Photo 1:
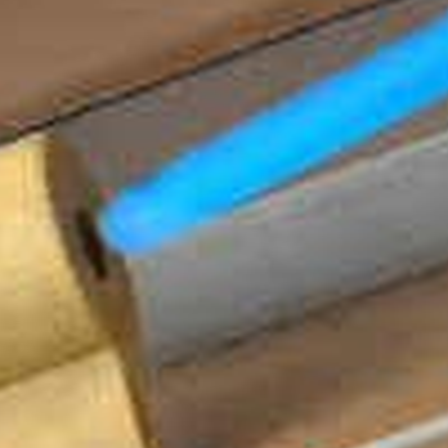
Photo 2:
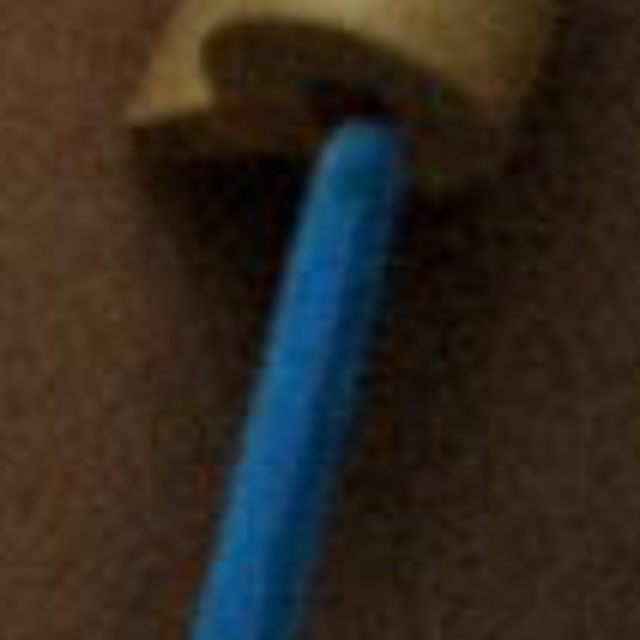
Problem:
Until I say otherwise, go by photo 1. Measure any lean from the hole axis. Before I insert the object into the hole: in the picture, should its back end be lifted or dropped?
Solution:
Dropped
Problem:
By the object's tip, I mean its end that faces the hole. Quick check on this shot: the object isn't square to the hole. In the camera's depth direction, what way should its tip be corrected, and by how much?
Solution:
Away from the camera, 4°
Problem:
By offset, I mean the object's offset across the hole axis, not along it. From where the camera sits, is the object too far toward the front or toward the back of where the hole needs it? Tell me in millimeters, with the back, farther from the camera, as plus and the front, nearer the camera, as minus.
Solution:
+1.9 mm
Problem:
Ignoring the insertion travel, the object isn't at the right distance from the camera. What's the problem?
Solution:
It's too far from the camera.
